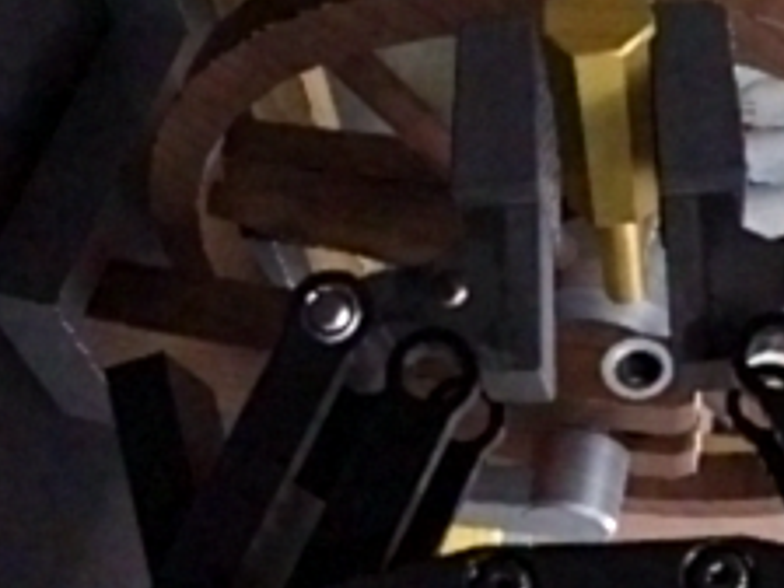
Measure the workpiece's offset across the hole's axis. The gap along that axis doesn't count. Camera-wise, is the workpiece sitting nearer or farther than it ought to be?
nearer
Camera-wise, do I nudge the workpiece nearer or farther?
farther
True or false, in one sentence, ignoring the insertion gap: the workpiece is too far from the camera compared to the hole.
False, it is not too far from the camera.
